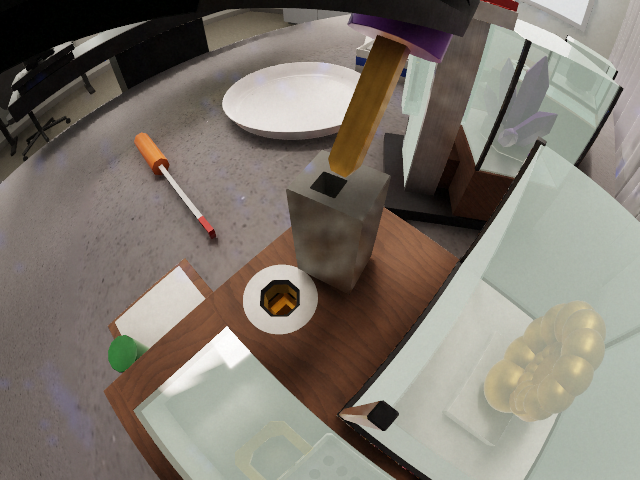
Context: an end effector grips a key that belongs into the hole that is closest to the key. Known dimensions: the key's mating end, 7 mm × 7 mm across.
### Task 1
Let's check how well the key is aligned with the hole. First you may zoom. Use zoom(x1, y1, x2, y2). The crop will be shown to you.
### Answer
zoom(230, 50, 450, 270)
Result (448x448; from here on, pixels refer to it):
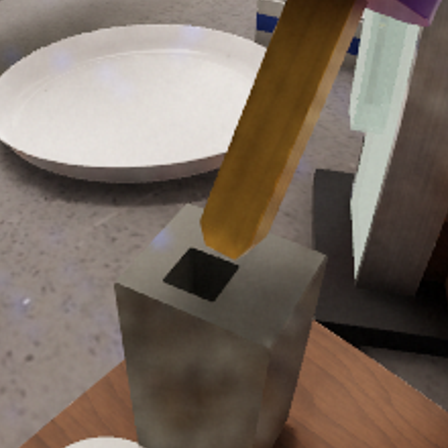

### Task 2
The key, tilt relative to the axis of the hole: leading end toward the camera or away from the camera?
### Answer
toward

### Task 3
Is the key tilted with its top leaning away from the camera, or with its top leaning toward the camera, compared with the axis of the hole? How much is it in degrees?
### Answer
away, 21 deg

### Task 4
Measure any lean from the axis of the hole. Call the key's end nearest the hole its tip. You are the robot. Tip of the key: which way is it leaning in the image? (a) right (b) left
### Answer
b

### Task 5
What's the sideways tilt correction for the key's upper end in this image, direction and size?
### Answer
Left, 18°

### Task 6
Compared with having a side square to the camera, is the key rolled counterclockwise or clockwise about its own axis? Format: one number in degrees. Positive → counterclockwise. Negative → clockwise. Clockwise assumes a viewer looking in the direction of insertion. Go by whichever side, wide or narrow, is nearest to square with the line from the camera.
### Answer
-14

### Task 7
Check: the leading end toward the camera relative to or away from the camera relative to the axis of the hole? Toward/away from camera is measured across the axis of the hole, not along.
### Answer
toward

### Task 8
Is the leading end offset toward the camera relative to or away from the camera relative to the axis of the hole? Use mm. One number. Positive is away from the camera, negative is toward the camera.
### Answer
-4
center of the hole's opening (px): (201, 273)
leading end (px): (225, 249)
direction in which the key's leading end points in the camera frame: [-0.32, 0.76, 0.56]
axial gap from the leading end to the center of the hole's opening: 8 mm
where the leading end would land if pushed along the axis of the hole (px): (223, 292)
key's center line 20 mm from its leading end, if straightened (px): (232, 110)
